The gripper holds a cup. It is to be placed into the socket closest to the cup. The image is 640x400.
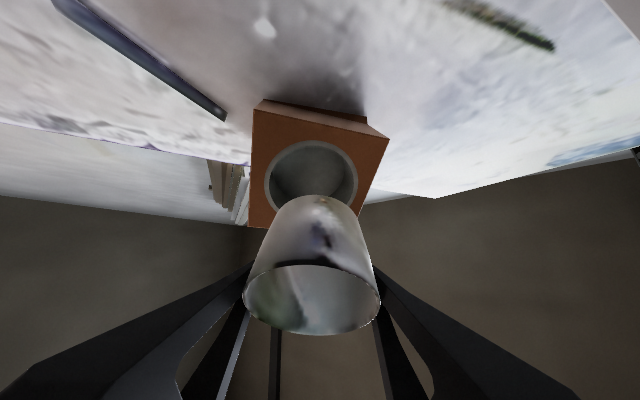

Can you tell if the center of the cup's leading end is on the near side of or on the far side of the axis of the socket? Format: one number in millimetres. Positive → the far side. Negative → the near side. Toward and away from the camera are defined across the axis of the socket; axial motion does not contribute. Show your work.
Leading end at [316, 228], socket at [312, 187]
Gap along the axis ≈ 32.6 mm
Pushed straight in, it lands at [312, 202]
Its miss has a component of 14.4 px to the far side
Scale that way ≈ 1.05 px/mm
Offset = 14.4 / 1.05 = 13.7 mm
Answer: 13.7
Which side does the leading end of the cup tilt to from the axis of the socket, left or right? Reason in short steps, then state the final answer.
Leading end at [316, 228]
50 mm back along its center line: [312, 301]
If it were straight, that would be at [328, 298]
The difference has a component of 17.0 px left
At about 2.1 px/mm, that's 17.0 / 2.1 = 8.1 mm
Its rear end leans asin(8.1 / 50) = 9° that way, so its leading end points right
Answer: right
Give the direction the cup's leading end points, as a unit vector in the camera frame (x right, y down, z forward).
[0.03, -0.58, 0.82]
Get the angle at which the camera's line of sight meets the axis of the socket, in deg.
30°
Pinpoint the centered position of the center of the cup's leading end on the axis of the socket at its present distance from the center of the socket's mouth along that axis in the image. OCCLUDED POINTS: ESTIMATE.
[317, 212]
